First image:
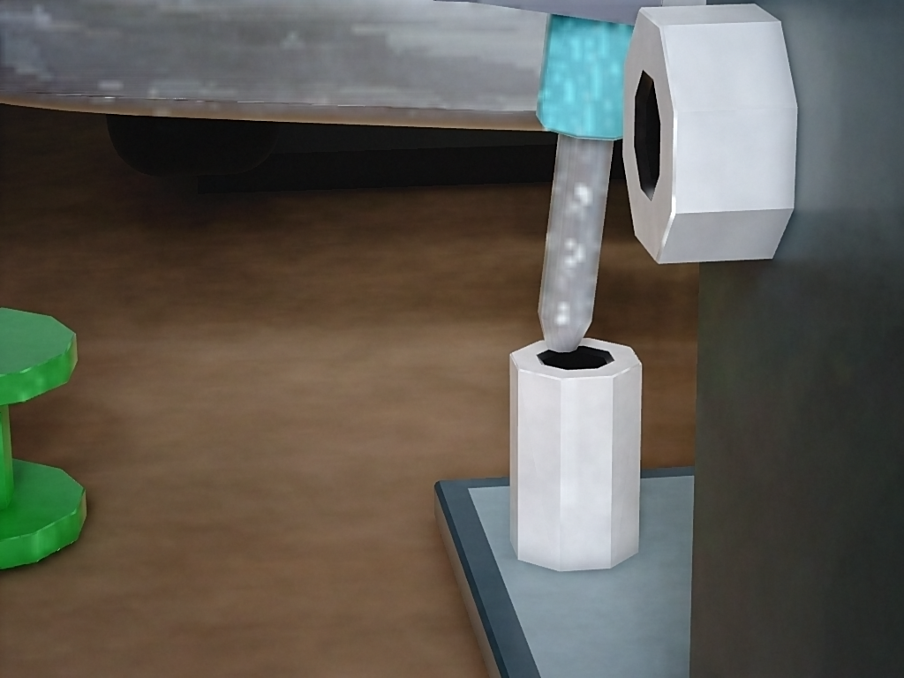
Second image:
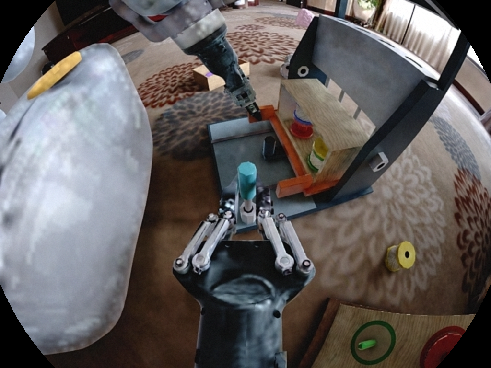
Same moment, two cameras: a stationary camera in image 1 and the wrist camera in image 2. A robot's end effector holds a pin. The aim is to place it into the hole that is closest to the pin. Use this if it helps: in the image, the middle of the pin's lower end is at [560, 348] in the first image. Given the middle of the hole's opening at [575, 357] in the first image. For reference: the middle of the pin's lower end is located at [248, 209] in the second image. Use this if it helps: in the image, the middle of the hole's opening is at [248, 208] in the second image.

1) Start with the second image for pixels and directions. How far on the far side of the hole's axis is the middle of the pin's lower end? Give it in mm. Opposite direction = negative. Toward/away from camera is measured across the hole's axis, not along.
-3
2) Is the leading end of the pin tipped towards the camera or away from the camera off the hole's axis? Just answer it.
towards
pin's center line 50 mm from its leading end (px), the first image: [593, 71]
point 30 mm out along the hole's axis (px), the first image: [576, 193]
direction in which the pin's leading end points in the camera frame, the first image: [-0.10, 0.94, 0.31]
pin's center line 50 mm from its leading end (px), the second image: [247, 189]
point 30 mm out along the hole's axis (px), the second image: [248, 199]
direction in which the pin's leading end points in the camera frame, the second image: [0.03, 0.58, 0.81]
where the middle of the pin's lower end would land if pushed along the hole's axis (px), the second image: [248, 210]
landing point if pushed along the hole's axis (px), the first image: [560, 357]
